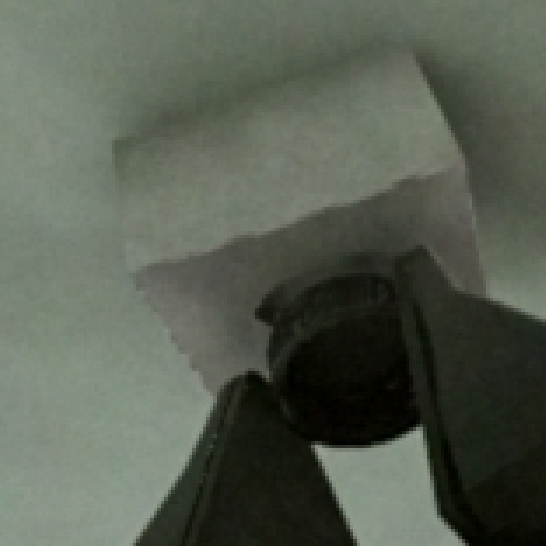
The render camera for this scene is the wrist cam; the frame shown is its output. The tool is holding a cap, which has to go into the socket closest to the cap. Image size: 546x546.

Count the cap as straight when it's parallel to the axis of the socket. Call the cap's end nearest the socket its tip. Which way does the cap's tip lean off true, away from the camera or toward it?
Away
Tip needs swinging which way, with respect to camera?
Toward the camera.
